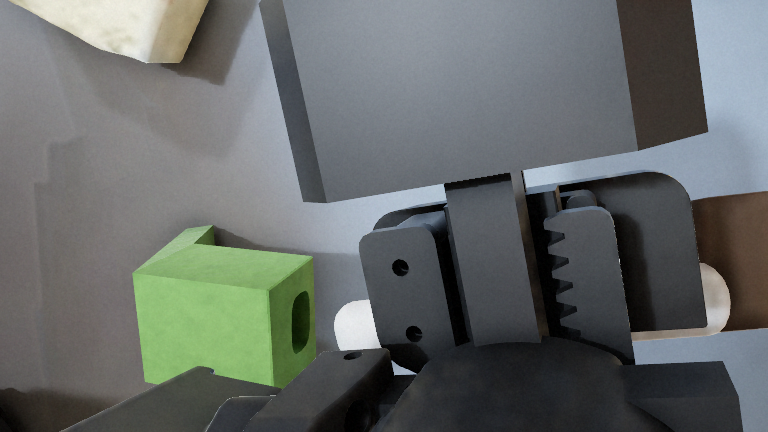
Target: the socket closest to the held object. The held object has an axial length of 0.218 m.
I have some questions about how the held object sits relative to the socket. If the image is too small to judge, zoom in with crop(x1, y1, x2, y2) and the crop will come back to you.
crop(270, 260, 390, 380)
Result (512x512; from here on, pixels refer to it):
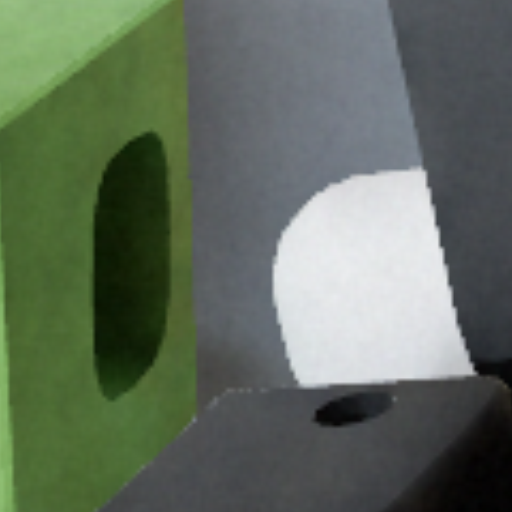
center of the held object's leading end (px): (288,314)
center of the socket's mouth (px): (132,264)
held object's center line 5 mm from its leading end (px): (346,308)
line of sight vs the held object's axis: 64.8 degrees
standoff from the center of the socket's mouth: 11.1 mm
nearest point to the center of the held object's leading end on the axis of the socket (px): (263,283)
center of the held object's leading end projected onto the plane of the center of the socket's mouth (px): (161,295)

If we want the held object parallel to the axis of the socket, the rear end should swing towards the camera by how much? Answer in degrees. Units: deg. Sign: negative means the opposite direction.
-5.9

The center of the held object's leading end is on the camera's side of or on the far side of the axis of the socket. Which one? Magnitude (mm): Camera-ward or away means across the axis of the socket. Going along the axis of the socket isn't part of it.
far side, 6.8 mm

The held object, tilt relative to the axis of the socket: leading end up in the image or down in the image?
down

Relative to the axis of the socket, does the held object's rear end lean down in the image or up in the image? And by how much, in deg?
up, 12.3 degrees
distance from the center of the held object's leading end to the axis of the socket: 7.1 mm
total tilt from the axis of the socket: 13.6 degrees
